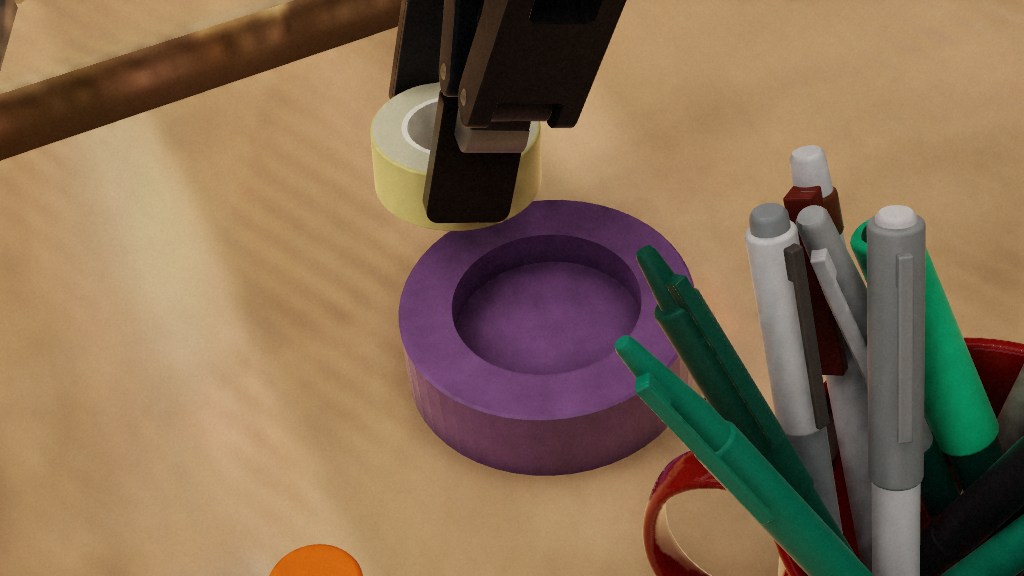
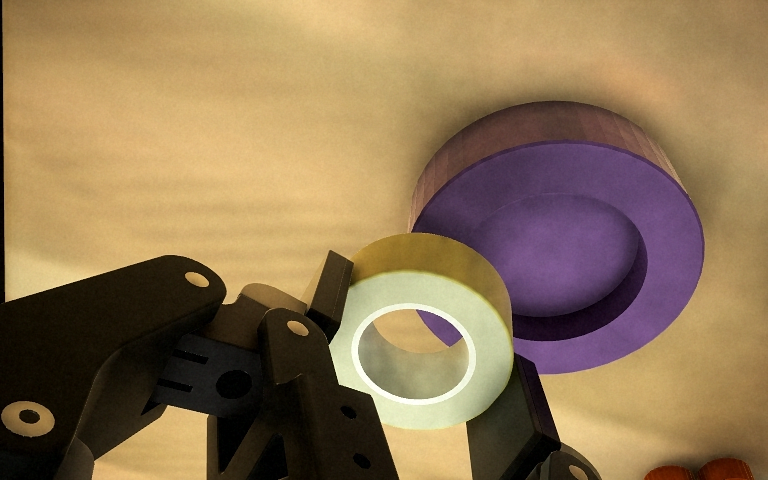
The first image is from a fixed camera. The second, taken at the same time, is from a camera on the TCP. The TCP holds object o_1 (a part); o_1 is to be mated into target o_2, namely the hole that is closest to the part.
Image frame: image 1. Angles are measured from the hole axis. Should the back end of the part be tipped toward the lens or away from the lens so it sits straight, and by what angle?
Toward the lens, 7°
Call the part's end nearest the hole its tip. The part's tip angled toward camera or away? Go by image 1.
toward
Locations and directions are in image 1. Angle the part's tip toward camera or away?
away
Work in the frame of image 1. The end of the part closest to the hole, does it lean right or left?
It leans left.
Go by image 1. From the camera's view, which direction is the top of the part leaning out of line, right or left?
Right
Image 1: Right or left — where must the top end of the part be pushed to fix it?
It must be pushed to the left.
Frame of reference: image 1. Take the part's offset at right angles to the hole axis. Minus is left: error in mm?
-19.7 mm
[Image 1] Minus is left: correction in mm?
19.7 mm
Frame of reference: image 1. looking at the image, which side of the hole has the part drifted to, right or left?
left
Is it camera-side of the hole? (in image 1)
No.
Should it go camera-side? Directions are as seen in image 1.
Yes.
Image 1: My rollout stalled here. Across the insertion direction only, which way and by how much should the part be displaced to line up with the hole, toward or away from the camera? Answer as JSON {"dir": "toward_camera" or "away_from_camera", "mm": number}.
{"dir": "toward_camera", "mm": 28.7}
